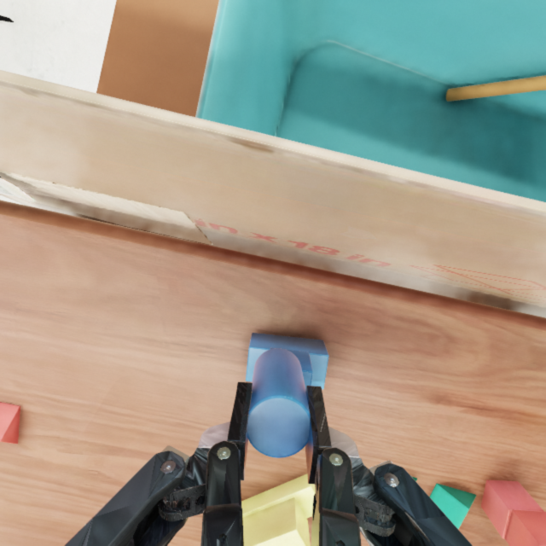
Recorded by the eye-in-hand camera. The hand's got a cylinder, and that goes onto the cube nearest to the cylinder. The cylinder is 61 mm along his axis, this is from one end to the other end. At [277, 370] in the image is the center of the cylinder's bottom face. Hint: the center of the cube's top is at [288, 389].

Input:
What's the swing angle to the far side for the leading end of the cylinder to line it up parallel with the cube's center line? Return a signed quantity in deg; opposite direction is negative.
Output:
-5
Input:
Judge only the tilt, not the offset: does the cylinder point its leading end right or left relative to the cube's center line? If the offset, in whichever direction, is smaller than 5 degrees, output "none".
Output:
none
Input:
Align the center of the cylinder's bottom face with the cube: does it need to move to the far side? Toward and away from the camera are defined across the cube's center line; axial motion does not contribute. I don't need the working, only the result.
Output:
yes
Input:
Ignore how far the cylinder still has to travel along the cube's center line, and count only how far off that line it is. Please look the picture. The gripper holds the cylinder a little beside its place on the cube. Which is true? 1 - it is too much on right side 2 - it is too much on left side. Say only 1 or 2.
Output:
2
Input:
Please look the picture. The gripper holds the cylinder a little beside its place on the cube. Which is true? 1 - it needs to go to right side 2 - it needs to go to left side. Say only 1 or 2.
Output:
1
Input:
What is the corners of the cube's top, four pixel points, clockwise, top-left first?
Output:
[269, 366], [313, 371], [307, 412], [263, 407]
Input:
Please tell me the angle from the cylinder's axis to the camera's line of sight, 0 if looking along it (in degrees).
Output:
23 degrees
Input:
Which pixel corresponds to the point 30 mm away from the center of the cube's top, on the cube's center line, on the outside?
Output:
[290, 419]
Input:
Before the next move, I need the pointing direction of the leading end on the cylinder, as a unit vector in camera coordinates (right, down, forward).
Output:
[0.01, -0.11, 0.99]
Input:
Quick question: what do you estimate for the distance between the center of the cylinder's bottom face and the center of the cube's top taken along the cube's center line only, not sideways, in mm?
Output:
5.4 mm
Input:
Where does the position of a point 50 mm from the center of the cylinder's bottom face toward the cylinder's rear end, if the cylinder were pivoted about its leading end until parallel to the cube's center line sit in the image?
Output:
[277, 423]
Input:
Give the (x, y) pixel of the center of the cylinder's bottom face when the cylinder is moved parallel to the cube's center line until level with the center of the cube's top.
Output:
[277, 366]
